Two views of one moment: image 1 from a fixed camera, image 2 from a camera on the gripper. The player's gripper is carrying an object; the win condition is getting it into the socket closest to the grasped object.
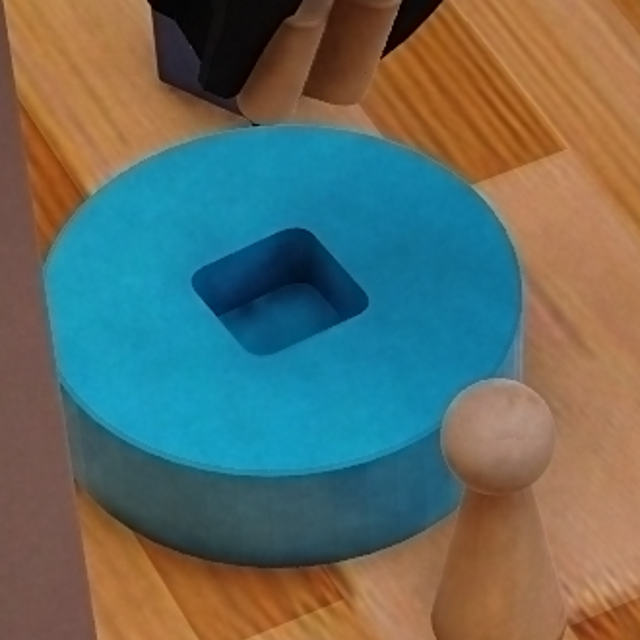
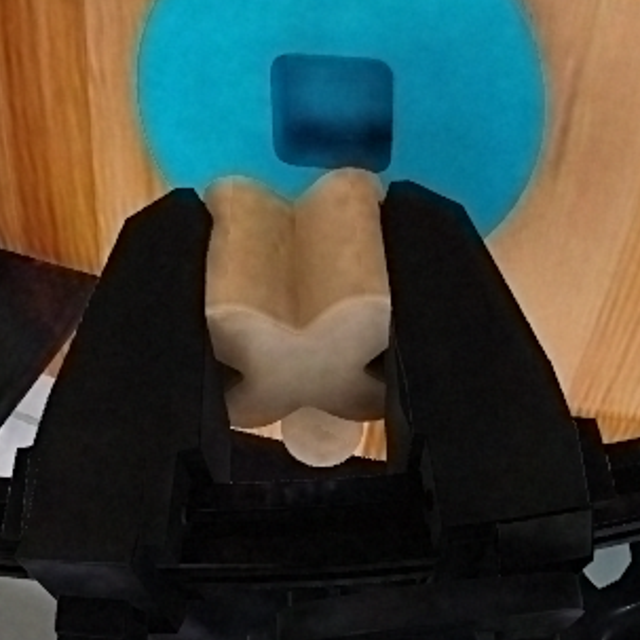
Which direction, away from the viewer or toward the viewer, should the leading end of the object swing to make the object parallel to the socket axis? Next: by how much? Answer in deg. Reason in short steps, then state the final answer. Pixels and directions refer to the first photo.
Leading end at (276, 65)
10 mm back along its center line: (290, 25)
If it were straight, that would be at (273, 24)
The difference has a component of 0.6 px toward the viewer
At about 3.83 px/mm, that's 0.6 / 3.83 = 0.2 mm
Its tail end leans asin(0.2 / 10) = 1° that way, so its leading end points away from the viewer
=> 1° toward
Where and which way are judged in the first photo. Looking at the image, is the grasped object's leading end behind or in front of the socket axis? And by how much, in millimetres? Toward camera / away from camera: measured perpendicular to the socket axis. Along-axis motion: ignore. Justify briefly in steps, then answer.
The first photo: leading end at (276, 65), socket at (279, 290)
The second photo: leading end at (296, 240), socket at (331, 114)
Let g be the gap along the axis, d the offset away from the first photo's camera, and s the offset to the right in the first photo
s ≈ 2.2 mm
In the first photo it looks 40.0 mm out along the axis: 0.69 g + 0.72 d = 40.0
In the second photo it looks 19.3 mm out along the axis: 0.44 g - 0.89 d + 0.11 s = 19.3
Solving: g = 53.0 mm, d = 4.8 mm
=> 4.8 mm behind
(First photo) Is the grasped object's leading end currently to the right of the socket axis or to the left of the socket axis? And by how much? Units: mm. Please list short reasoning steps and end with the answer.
Leading end at (276, 65), socket at (279, 290)
Gap along the axis ≈ 52.6 mm
Pushed straight in, it lands at (289, 271)
Its miss has a component of 11.4 px to the right
Scale that way ≈ 5.31 px/mm
Offset = 11.4 / 5.31 = 2.1 mm
=> 2.1 mm right
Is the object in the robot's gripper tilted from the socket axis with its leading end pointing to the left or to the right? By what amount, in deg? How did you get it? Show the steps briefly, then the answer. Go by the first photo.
Leading end at (276, 65)
10 mm back along its center line: (290, 25)
If it were straight, that would be at (273, 24)
The difference has a component of 16.5 px to the right
At about 5.67 px/mm, that's 16.5 / 5.67 = 2.9 mm
Its tail end leans asin(2.9 / 10) = 17° that way, so its leading end points to the left
=> 17° left
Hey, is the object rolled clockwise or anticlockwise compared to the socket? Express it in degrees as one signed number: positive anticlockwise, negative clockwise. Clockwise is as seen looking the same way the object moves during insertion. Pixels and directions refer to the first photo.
2
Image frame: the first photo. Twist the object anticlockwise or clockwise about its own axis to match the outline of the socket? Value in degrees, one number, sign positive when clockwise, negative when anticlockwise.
2
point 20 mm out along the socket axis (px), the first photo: (274, 215)
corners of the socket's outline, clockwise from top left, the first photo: (182, 276), (301, 220), (377, 305), (256, 363)
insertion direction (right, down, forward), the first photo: [0.04, 0.66, 0.75]
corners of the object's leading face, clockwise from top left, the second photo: (197, 177), (382, 163), (381, 292), (222, 304)
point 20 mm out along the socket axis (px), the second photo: (312, 157)
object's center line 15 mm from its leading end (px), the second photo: (300, 315)
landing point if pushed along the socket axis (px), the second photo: (351, 101)
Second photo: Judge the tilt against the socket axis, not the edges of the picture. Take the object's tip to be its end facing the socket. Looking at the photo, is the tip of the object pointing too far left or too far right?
It's pointing too far left.
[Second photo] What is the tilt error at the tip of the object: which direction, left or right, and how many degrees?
Left, 17°
